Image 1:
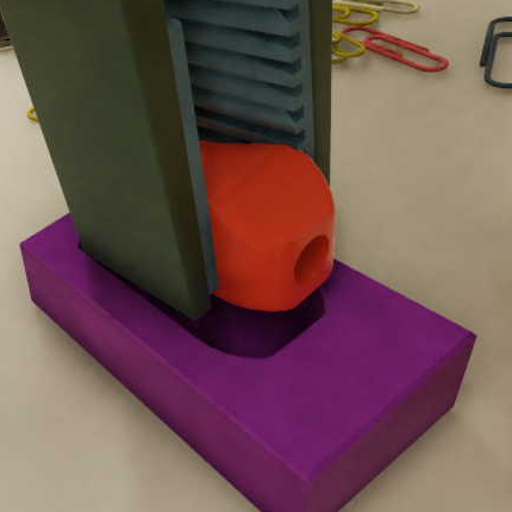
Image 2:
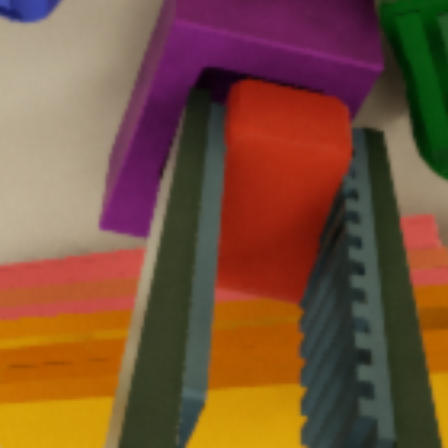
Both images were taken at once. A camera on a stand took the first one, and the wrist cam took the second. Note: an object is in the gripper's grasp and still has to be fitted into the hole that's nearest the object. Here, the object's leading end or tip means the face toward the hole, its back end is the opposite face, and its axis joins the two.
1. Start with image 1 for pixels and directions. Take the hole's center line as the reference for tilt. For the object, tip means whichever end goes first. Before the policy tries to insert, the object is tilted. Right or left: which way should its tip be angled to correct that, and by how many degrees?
Left, 4 degrees
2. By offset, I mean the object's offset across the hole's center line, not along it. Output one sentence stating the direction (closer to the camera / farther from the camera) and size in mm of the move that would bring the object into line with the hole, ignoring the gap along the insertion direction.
Move it 4 mm closer to the camera.
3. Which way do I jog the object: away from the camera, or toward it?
toward
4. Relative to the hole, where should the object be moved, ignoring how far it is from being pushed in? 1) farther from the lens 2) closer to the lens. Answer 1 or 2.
2
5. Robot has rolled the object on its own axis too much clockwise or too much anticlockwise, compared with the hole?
anticlockwise
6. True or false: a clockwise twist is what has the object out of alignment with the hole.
False
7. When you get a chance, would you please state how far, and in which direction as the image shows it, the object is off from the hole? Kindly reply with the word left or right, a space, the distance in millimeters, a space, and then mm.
right 2 mm
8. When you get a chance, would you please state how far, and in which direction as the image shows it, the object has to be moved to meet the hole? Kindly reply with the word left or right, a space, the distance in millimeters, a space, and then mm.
left 2 mm
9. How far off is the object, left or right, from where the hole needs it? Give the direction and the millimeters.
2 mm right
